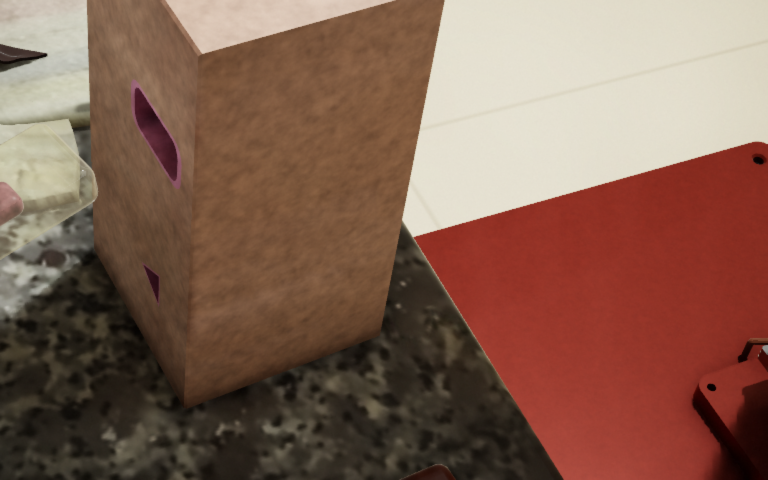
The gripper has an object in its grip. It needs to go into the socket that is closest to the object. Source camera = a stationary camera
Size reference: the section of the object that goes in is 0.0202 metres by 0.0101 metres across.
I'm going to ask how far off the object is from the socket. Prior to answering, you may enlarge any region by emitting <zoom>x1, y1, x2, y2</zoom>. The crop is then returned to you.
<zoom>0, 0, 280, 280</zoom>
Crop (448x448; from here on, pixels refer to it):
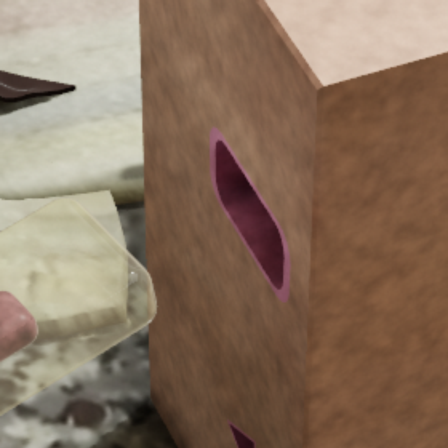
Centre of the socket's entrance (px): (248, 214)
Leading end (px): (118, 251)
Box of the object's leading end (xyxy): [74, 191, 164, 311]
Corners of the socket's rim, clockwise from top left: (215, 129), (284, 238), (282, 300), (215, 192)
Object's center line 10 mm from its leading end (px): (52, 291)
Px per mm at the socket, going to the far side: 2.3
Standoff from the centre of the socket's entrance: 19 mm
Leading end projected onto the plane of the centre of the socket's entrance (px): (254, 211)
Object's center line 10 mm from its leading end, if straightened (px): (43, 273)
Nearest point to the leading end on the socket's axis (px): (114, 254)
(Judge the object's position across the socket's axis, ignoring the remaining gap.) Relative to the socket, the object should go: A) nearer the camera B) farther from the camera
B
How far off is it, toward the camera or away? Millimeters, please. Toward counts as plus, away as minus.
+3 mm
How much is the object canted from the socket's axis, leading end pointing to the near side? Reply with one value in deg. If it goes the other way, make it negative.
-1.5
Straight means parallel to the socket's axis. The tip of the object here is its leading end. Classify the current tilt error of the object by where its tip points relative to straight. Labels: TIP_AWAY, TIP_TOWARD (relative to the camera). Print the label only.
TIP_AWAY
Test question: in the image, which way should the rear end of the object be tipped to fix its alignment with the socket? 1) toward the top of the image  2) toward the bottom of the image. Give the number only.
1
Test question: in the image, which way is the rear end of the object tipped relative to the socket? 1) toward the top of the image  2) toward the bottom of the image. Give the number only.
2
